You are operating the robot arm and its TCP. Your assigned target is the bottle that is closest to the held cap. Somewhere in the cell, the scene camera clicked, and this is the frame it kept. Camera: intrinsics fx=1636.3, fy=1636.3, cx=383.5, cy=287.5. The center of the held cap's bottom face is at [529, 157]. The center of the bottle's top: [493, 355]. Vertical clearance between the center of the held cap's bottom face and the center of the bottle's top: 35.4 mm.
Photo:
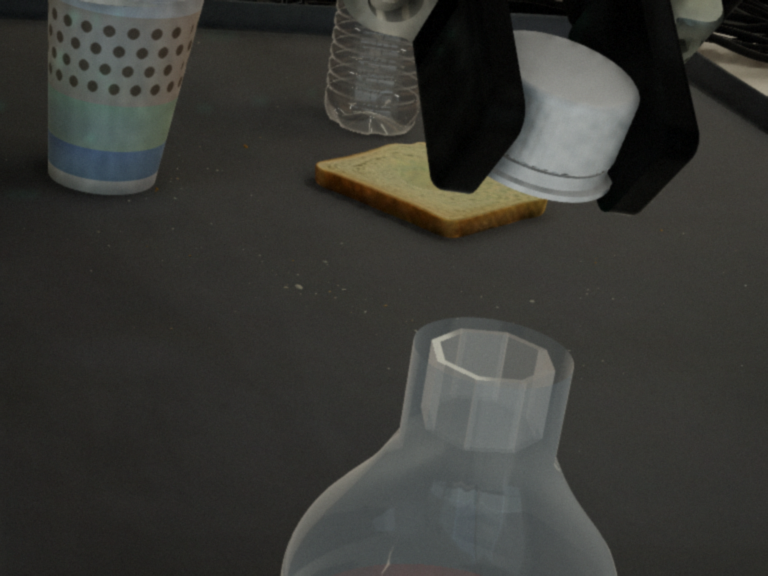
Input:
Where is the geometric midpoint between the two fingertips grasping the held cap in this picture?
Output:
[568, 171]
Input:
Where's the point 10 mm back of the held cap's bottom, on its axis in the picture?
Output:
[550, 103]
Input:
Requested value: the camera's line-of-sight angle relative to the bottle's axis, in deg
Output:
66°
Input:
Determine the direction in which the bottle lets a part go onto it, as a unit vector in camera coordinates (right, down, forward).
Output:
[-0.13, 0.91, 0.38]
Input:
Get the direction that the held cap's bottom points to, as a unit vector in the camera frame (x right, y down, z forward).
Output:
[-0.29, 0.80, 0.52]
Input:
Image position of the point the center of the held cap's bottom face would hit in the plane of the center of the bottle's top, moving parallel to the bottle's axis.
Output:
[493, 355]
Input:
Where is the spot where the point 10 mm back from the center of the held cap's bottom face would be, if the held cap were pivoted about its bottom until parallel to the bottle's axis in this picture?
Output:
[540, 97]
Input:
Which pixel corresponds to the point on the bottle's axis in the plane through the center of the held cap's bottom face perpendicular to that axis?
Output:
[528, 156]
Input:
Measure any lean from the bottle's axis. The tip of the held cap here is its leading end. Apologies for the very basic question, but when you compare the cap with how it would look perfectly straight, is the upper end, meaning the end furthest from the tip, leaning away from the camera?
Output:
No
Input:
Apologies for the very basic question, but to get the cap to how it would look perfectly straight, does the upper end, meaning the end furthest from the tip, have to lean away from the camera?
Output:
Yes
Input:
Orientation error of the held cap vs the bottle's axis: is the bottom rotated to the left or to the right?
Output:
Left
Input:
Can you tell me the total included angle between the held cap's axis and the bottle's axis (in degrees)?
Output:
14°
